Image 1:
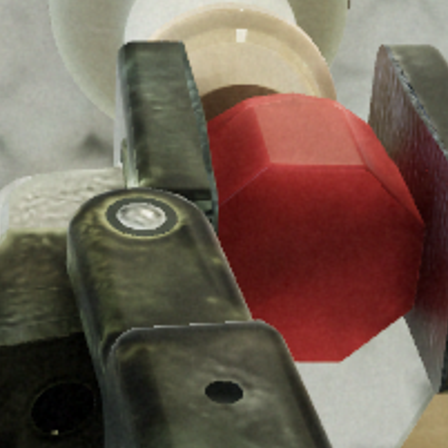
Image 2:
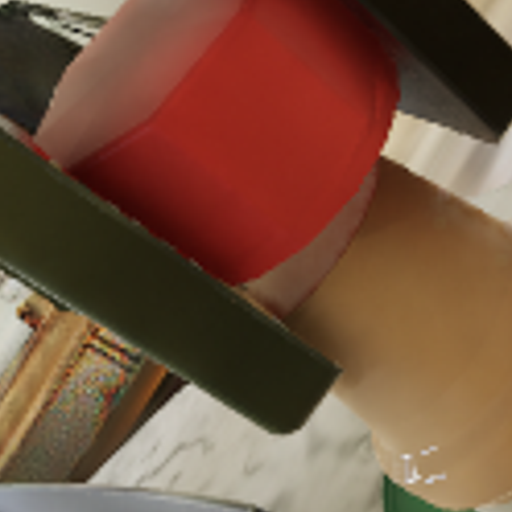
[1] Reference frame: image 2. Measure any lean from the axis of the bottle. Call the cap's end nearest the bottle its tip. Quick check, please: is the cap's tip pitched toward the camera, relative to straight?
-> No
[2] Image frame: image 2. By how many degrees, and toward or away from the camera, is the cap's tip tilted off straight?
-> 11 degrees, away from the camera.
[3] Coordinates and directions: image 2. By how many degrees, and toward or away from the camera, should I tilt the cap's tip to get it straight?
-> 11 degrees, toward the camera.
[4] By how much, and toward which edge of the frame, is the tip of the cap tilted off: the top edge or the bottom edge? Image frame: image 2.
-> 4° toward the bottom edge
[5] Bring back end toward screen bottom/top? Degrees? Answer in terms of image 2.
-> Toward screen bottom, 4°
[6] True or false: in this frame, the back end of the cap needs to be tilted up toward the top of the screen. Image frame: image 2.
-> False
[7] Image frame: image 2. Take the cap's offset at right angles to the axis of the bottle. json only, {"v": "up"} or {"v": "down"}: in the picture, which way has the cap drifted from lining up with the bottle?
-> {"v": "up"}
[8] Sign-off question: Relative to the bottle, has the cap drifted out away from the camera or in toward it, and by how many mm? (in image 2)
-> In toward the camera, 1.3 mm
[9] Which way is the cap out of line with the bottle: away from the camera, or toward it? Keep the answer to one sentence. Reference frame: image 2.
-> It is out of line toward the camera.
